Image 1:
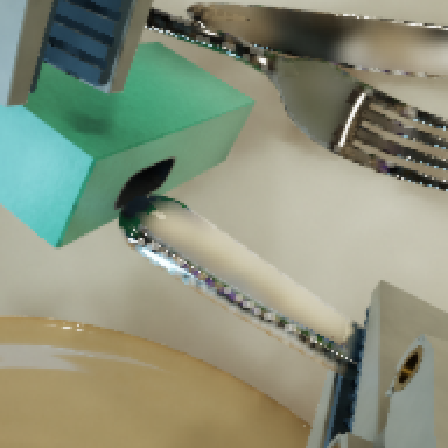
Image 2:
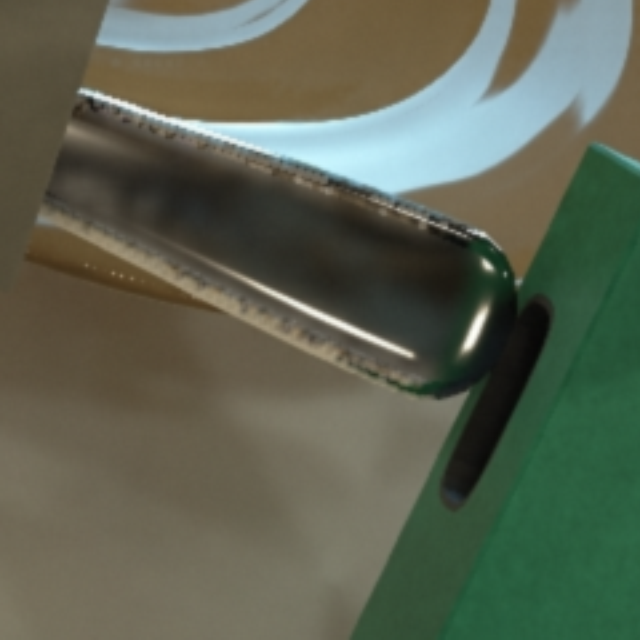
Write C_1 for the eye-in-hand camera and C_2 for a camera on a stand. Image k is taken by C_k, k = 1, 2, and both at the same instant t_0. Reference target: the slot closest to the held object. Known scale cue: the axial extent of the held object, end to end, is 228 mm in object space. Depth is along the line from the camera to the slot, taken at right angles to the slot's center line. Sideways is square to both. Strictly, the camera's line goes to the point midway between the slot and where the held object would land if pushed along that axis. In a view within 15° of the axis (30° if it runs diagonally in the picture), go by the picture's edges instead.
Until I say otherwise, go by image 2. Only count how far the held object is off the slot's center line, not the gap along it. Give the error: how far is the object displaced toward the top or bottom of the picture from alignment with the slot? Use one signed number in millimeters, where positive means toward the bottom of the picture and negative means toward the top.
-6.6 mm

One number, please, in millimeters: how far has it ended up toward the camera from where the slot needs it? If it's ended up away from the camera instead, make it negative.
-3.1 mm
